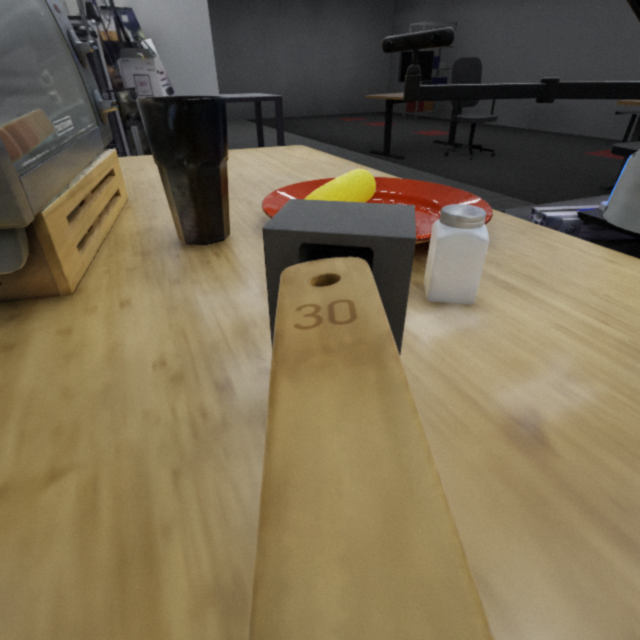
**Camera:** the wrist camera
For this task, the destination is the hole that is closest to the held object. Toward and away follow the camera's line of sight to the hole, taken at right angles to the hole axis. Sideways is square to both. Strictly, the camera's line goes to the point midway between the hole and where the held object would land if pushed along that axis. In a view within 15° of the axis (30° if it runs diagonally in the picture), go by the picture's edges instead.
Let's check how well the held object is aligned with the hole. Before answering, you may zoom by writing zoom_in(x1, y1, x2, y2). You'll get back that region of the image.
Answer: zoom_in(70, 190, 420, 540)
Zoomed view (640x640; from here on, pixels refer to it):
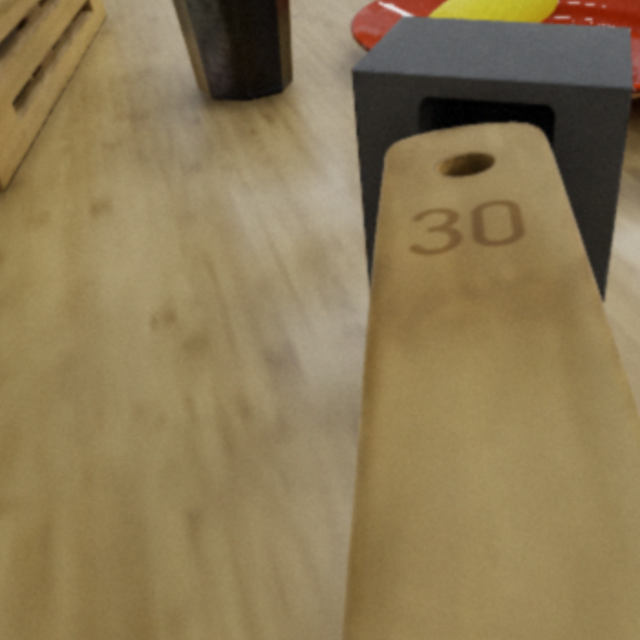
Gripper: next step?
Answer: Swing the held object's rear end 12° left and 6° farther from the camera, pivoting on its leading end. Twist it 8° clockwise, as seen from its rear end. Shift the held object 2 mm right and 4 mm farther from the camera. Then guide it straight in.
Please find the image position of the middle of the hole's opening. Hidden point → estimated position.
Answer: (485, 128)
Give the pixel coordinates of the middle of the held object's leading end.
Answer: (465, 148)
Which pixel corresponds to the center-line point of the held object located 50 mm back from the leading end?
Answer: (487, 346)
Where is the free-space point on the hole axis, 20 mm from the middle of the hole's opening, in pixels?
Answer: (465, 176)
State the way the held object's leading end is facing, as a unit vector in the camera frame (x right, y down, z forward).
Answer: [-0.03, -0.50, 0.86]
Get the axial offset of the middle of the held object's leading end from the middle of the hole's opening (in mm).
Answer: 18 mm
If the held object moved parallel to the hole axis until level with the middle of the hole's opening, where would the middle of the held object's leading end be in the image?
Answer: (483, 107)
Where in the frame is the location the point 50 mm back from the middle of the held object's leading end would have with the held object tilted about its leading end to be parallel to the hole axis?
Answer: (377, 350)
